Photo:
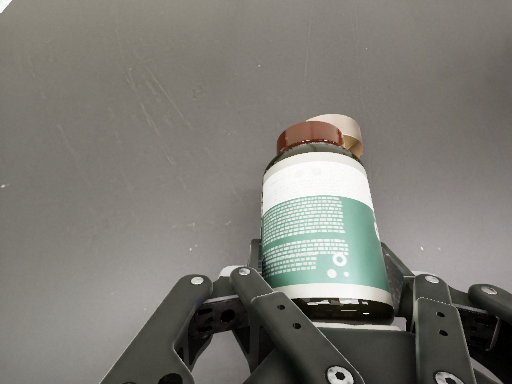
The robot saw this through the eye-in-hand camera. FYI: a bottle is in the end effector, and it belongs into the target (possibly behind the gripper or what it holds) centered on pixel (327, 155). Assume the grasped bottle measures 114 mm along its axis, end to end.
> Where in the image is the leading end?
[309, 145]

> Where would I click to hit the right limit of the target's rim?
[362, 150]

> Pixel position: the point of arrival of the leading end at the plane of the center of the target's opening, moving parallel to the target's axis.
[308, 135]

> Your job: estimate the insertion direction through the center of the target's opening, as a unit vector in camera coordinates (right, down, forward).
[0.01, -0.88, 0.47]

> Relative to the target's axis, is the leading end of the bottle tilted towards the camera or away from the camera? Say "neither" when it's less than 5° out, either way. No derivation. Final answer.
neither

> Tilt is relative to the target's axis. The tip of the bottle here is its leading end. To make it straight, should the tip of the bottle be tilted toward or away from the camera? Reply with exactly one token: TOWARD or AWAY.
TOWARD

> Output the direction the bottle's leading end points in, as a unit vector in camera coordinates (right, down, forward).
[0.04, -0.85, 0.52]

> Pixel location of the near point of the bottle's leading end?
[305, 121]

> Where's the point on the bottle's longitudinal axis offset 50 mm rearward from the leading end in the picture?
[314, 209]

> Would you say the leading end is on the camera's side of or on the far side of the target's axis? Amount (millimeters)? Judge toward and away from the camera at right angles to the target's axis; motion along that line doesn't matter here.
camera's side, 27.5 mm

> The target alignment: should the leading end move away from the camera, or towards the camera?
away
